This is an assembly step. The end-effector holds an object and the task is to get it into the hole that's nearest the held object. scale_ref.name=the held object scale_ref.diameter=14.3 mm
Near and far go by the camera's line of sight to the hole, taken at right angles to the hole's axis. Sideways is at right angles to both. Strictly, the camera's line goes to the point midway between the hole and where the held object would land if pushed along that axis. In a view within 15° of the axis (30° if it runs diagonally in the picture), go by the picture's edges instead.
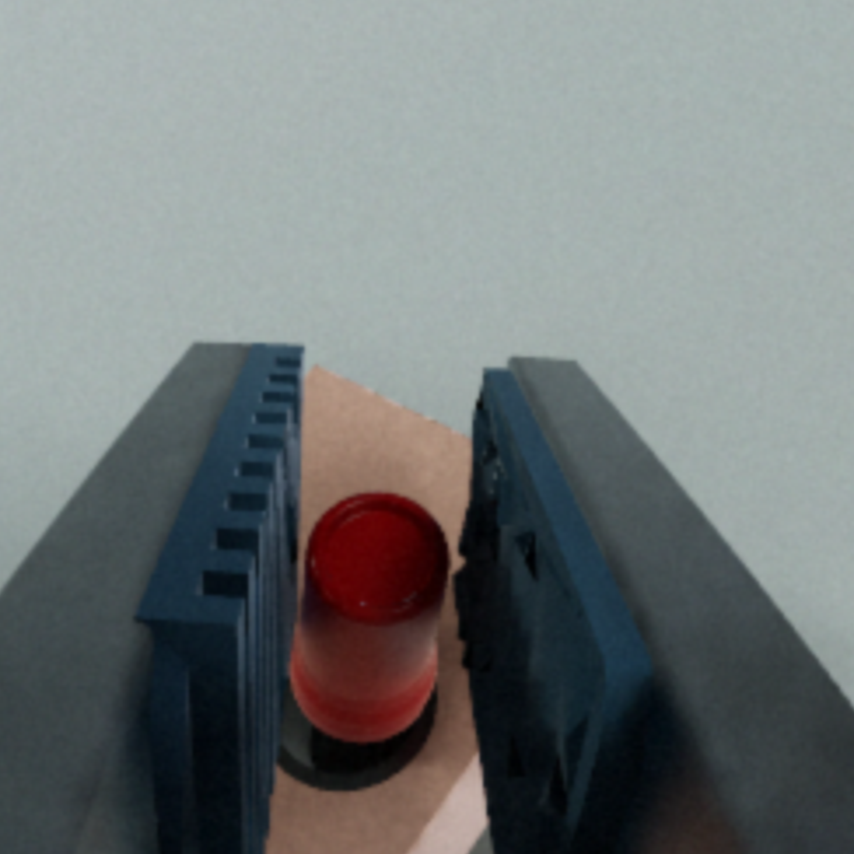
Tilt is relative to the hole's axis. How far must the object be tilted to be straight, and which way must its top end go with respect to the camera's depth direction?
9 degrees, top end away from the camera

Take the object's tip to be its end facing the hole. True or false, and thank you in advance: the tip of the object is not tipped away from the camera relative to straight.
False

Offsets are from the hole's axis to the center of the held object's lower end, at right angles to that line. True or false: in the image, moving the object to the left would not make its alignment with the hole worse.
True

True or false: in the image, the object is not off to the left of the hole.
True

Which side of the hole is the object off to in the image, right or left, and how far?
Right, 2.9 mm

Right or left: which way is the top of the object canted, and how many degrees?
Right, 9 degrees
